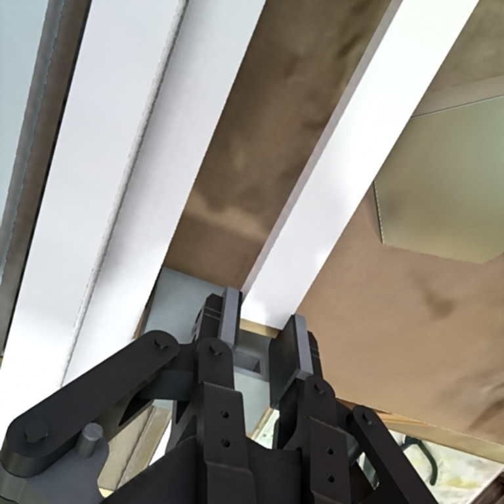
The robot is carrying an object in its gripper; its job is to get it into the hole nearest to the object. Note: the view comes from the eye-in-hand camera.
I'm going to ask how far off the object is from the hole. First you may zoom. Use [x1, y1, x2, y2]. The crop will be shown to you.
[140, 170, 370, 400]
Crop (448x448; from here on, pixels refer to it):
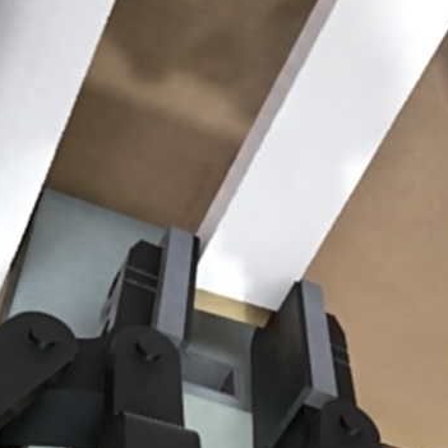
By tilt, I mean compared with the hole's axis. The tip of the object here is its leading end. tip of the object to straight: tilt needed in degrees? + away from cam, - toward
+2°
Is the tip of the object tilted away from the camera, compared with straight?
No
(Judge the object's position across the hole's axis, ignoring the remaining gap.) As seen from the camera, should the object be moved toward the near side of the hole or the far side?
near
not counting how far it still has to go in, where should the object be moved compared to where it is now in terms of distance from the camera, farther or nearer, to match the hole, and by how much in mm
nearer, 1.6 mm
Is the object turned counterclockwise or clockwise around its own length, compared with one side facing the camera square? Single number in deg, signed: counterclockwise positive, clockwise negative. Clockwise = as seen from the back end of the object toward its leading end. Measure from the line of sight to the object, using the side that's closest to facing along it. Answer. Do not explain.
25
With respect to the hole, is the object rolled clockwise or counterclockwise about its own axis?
counterclockwise
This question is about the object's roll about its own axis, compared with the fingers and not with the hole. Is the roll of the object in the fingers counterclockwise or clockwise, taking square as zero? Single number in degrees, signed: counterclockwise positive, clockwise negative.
8
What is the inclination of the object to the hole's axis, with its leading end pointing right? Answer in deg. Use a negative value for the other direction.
-1
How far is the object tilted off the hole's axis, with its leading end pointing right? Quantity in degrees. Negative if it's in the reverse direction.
-1
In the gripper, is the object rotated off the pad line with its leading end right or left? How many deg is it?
0°
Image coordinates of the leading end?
[218, 309]
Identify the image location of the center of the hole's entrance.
[187, 366]
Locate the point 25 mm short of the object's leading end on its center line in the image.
[268, 219]
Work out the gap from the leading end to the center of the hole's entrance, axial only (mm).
16.5
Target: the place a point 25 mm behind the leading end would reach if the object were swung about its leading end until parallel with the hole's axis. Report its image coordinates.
[266, 219]
